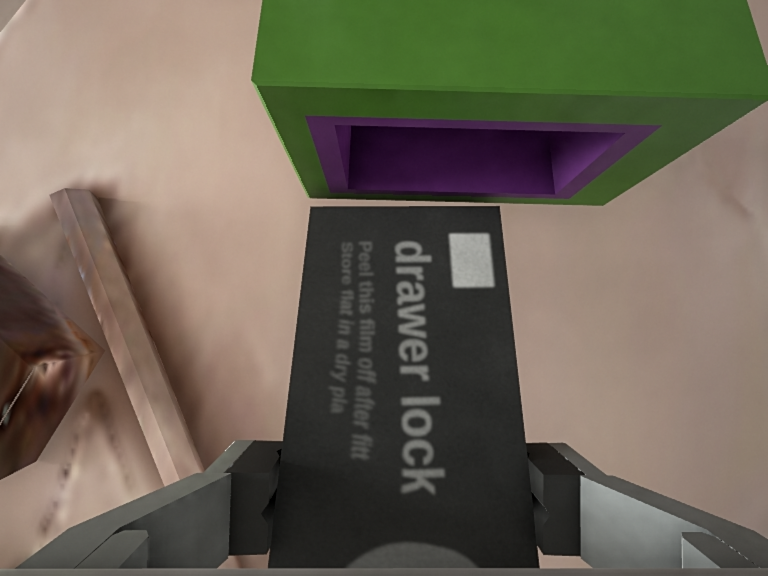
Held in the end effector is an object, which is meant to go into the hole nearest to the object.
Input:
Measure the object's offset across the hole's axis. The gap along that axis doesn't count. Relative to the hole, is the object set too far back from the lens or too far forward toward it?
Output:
Too far back from the lens, 18.2 mm.

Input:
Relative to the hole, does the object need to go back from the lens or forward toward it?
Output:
Forward toward the lens, 18.2 mm.

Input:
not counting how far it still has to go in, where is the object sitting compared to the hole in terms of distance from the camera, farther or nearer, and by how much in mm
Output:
farther, 18.2 mm

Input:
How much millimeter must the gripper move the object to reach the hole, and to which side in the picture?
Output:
16.9 mm to the right

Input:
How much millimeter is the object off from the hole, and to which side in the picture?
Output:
16.9 mm to the left

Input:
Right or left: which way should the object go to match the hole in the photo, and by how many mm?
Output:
Right, 16.9 mm

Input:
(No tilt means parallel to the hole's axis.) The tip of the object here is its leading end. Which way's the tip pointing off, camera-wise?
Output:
Toward the camera.

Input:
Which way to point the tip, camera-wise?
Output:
Away from the camera.

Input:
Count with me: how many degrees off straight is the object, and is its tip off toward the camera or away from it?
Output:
2 degrees, toward the camera.
